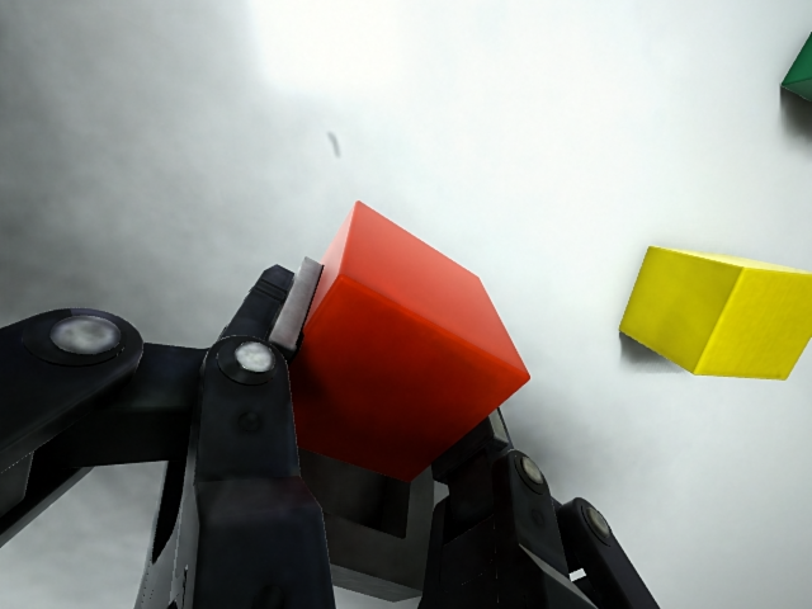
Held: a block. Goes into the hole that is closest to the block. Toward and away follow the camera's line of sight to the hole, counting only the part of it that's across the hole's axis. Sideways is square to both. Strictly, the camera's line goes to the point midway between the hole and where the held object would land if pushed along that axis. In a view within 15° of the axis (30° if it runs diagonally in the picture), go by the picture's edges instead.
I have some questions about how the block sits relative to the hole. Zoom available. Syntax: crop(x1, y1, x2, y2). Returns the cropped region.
crop(70, 139, 540, 609)
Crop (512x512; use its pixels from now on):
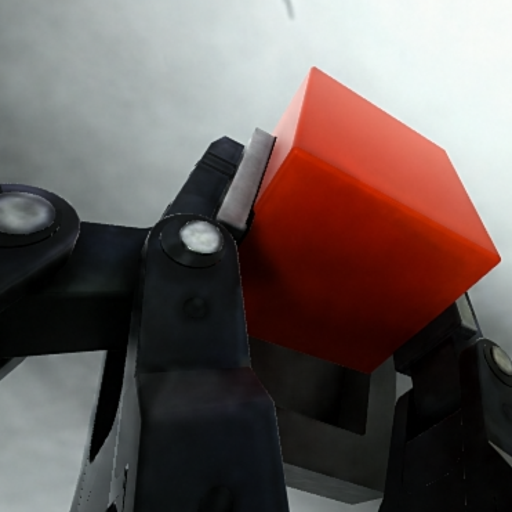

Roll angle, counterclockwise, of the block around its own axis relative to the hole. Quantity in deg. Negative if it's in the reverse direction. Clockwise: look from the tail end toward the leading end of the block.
5

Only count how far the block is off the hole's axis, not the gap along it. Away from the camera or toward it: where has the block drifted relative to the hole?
Away from it

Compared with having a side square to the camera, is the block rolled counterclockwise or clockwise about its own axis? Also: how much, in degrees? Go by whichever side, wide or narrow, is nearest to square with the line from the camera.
counterclockwise, 23°

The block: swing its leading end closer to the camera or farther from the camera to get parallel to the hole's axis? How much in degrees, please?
farther, 10°

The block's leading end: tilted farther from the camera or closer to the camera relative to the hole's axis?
closer

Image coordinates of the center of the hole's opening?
(303, 314)

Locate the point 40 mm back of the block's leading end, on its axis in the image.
(373, 176)

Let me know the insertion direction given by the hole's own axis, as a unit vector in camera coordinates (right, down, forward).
[-0.53, 0.63, 0.57]

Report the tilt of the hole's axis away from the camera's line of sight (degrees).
34°

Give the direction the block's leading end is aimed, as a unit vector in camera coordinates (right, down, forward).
[-0.56, 0.71, 0.42]

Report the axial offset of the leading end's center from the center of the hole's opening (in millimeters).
7 mm

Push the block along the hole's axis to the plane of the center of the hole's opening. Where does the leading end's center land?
(286, 284)

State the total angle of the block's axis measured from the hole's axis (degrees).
10°
